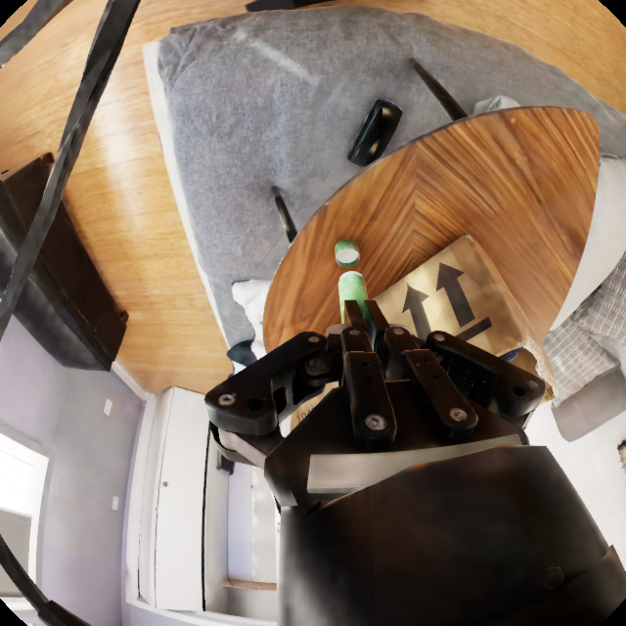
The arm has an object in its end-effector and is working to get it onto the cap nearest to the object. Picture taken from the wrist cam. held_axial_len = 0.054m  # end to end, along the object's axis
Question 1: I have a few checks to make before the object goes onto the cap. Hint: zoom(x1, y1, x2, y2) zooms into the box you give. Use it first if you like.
zoom(290, 220, 390, 320)
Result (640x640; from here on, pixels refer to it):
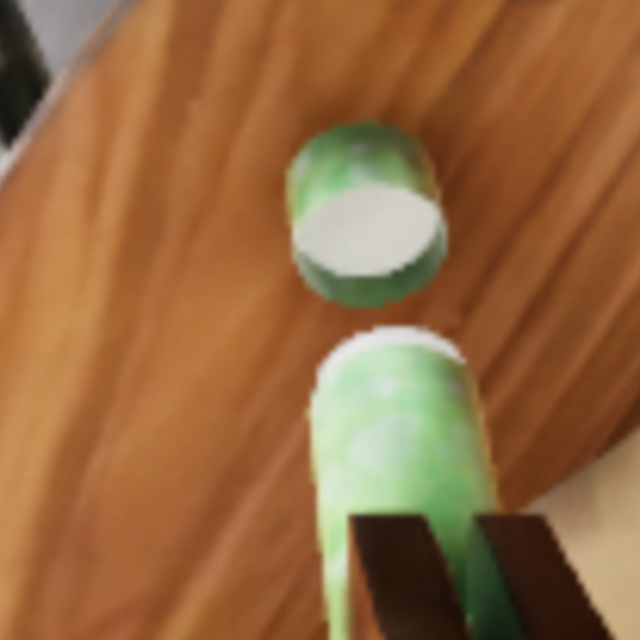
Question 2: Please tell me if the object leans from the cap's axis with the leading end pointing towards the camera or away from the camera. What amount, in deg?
1 degree towards
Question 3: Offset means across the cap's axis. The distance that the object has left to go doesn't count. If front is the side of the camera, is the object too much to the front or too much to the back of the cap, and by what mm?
Too much to the front, 2 mm.
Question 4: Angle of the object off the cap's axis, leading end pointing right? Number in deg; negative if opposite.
1
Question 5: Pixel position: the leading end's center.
x=390, y=377
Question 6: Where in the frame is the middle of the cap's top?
x=367, y=223
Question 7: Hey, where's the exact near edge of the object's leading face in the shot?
x=380, y=321
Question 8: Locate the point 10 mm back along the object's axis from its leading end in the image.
x=400, y=444
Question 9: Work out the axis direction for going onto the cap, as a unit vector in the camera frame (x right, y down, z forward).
[-0.03, -0.76, 0.65]
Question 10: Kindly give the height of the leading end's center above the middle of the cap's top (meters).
0.029
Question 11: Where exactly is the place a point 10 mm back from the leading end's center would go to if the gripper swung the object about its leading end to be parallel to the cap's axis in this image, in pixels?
x=401, y=443
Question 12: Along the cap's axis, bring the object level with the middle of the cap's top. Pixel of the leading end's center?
x=361, y=211
